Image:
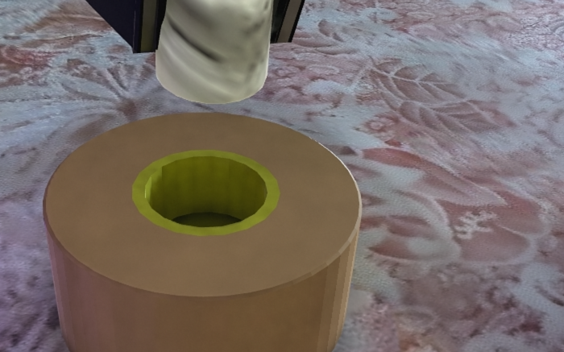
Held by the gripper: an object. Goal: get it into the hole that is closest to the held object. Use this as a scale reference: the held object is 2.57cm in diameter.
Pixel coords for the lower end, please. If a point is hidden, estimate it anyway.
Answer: (211, 78)

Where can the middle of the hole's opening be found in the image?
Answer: (206, 189)

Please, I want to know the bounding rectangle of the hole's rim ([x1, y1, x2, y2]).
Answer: [145, 156, 266, 226]

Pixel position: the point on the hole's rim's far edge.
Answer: (207, 155)

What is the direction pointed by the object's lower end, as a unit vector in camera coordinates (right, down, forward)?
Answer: [-0.10, 0.79, 0.61]

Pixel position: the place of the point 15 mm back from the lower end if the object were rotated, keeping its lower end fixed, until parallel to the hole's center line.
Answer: (212, 18)

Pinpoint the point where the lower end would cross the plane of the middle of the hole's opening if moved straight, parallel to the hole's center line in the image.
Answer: (210, 166)

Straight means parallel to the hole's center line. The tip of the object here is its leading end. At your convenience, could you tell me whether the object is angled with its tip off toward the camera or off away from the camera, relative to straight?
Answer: Away

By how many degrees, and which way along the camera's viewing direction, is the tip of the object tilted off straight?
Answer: 2° away from the camera

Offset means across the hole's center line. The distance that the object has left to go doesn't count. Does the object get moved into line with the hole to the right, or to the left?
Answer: left

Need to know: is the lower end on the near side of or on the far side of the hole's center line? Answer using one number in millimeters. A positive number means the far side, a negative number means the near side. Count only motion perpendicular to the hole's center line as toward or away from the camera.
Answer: 9.8
